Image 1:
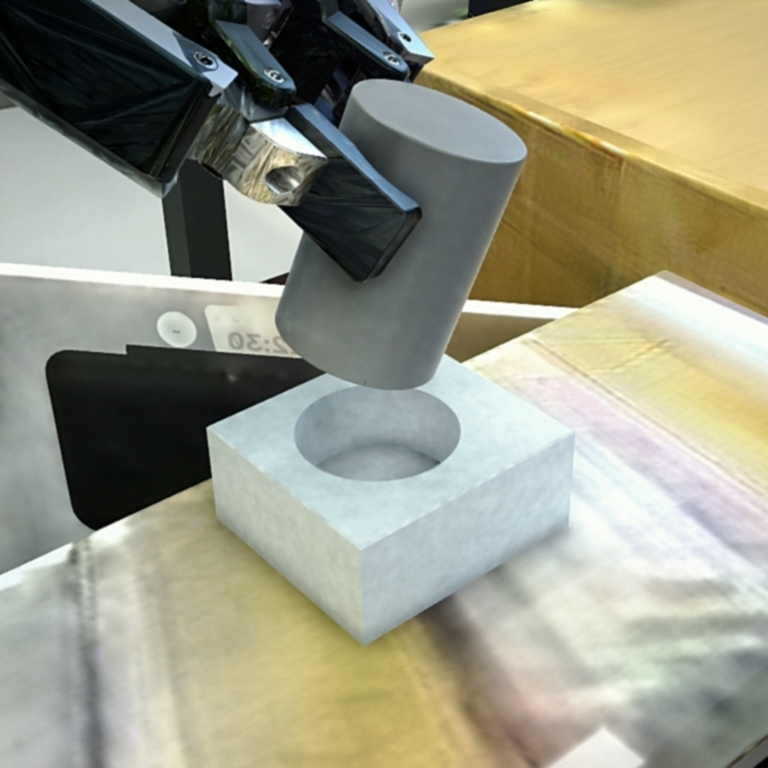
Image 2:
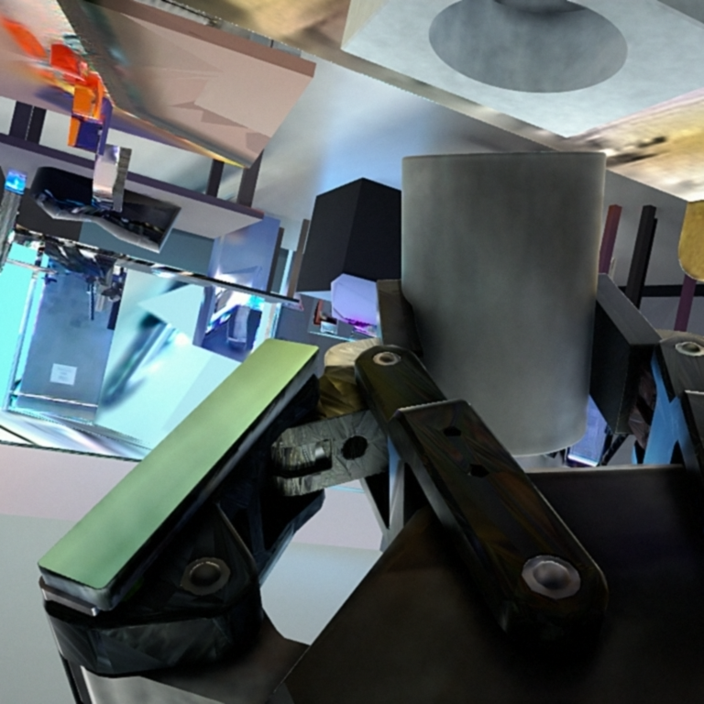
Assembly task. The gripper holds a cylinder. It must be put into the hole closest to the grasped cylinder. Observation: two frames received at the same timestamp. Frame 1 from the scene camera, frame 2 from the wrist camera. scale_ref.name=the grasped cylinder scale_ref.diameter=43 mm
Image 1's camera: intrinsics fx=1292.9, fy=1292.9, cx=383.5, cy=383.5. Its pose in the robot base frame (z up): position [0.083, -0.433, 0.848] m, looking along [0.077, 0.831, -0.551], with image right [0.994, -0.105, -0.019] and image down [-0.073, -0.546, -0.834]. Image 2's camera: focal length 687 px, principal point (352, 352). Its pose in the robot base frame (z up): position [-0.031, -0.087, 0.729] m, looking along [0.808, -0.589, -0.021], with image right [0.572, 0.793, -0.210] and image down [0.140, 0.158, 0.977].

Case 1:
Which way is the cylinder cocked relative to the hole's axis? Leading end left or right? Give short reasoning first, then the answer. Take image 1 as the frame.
Leading end at (356, 342)
50 mm back along its center line: (424, 163)
If it were straight, that would be at (349, 157)
The difference has a component of 74.8 px right
At about 4.31 px/mm, that's 74.8 / 4.31 = 17.4 mm
Its tail end leans asin(17.4 / 50) = 20° that way, so its leading end points left
Final answer: left
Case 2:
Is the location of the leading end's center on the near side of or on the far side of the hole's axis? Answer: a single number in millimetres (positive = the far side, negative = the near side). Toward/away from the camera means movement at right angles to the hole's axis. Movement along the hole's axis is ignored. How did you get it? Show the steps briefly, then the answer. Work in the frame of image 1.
Image 1: leading end at (356, 342), hole at (377, 430)
Image 2: leading end at (501, 154), hole at (524, 49)
Let g be the gap along the axis, d the offset away from image 1's camera, and s the offset to the right in image 1
s ≈ -4.7 mm
In image 1 it looks 22.3 mm out along the axis: 0.81 g + 0.58 d = 22.3
In image 2 it looks -0.2 mm across the axis (right is positive): 0.92 d + 0.39 s = -0.2
Solving: g = 26.3 mm, d = 1.8 mm
Final answer: 1.8
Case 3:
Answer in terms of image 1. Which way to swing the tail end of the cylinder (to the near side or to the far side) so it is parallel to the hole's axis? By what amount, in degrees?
near side, 3°
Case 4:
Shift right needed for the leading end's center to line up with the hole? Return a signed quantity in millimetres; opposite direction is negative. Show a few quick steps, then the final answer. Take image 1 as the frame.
Leading end at (356, 342), hole at (377, 430)
Gap along the axis ≈ 26.2 mm
Pushed straight in, it lands at (359, 426)
Its miss has a component of 17.9 px left
Scale that way ≈ 3.81 px/mm
Offset = 17.9 / 3.81 = 4.7 mm
Final answer: 4.7
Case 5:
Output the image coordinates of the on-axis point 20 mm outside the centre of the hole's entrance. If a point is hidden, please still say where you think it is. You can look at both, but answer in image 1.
(375, 365)
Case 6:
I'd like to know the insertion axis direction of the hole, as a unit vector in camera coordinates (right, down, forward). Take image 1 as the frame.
[0.02, 0.83, 0.55]
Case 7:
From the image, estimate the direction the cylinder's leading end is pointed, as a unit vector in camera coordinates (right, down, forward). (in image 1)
[-0.33, 0.82, 0.47]
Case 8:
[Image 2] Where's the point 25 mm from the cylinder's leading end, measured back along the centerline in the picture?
(497, 270)
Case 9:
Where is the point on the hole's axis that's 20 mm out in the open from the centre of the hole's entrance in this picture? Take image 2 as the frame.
(506, 135)
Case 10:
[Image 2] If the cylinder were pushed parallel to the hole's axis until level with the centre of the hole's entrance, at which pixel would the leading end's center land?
(525, 37)
